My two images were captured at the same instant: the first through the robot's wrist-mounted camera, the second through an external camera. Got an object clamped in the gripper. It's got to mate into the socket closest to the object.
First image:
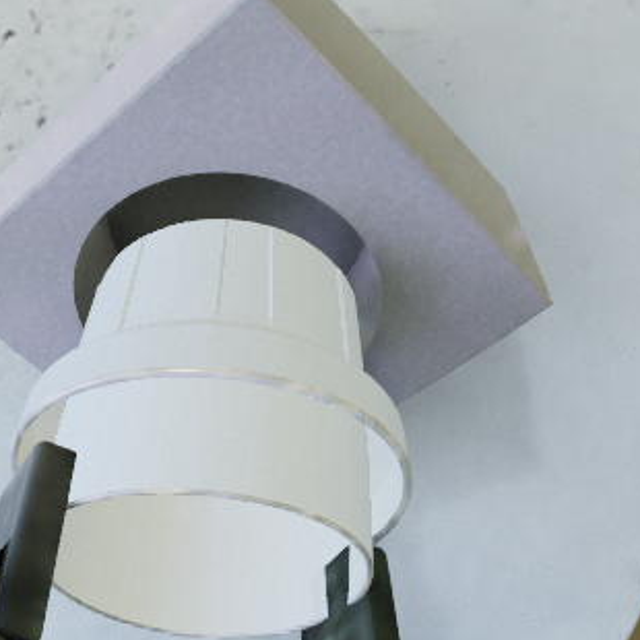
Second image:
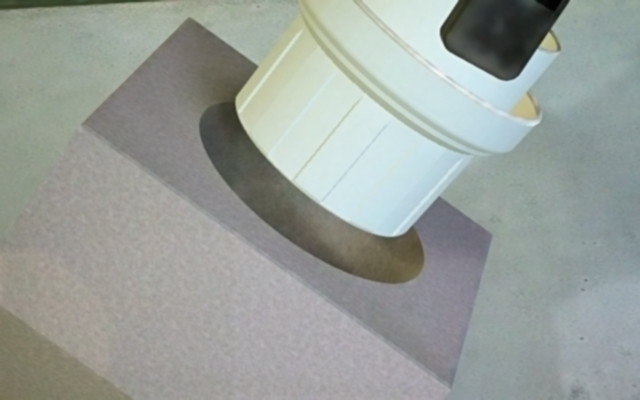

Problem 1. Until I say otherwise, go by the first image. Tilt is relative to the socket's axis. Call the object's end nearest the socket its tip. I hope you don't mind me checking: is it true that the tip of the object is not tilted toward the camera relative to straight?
No
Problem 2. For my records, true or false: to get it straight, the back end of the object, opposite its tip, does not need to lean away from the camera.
True
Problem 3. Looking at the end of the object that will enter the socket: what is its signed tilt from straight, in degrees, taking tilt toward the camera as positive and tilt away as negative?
5°
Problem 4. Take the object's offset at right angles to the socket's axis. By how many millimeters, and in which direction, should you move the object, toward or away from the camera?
3.5 mm away from the camera
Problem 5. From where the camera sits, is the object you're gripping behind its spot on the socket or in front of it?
In front
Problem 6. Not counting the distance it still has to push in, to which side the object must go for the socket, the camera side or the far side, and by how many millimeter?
To the far side, 3.5 mm.
